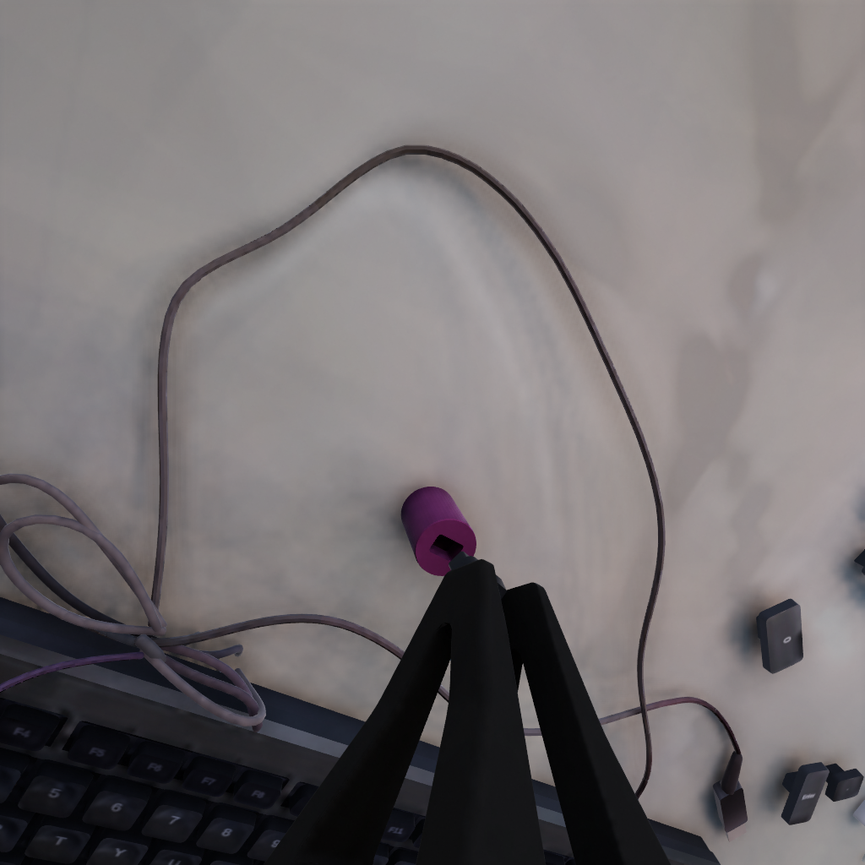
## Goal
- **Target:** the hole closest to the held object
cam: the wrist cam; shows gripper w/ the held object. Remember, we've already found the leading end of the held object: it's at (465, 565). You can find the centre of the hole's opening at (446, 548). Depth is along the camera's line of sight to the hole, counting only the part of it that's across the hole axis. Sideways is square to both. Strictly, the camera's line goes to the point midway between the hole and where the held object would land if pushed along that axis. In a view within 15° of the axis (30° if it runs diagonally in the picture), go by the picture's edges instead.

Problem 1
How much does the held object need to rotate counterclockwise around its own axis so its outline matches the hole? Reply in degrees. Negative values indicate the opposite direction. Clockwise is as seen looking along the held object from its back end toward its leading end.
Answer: 12
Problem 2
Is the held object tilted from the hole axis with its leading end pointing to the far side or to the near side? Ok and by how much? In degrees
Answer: near side, 3°
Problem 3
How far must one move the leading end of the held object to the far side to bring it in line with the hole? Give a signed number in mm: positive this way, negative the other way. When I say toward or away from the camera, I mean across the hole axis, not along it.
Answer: 8.9
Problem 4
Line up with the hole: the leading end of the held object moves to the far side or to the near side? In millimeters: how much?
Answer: far side, 8.9 mm
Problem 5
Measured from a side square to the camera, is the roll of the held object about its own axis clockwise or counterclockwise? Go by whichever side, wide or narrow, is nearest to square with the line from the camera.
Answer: counterclockwise
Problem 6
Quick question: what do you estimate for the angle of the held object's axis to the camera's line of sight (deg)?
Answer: 39°
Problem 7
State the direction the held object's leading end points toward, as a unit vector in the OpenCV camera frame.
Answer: [-0.24, -0.34, 0.91]
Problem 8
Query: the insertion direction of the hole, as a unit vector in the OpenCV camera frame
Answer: [-0.23, -0.29, 0.93]
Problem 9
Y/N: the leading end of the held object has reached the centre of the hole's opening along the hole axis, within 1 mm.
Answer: no
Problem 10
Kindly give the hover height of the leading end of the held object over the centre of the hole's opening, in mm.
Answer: 24.9 mm
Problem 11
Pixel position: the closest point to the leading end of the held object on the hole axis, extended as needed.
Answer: (469, 594)
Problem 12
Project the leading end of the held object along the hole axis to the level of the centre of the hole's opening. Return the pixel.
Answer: (442, 522)
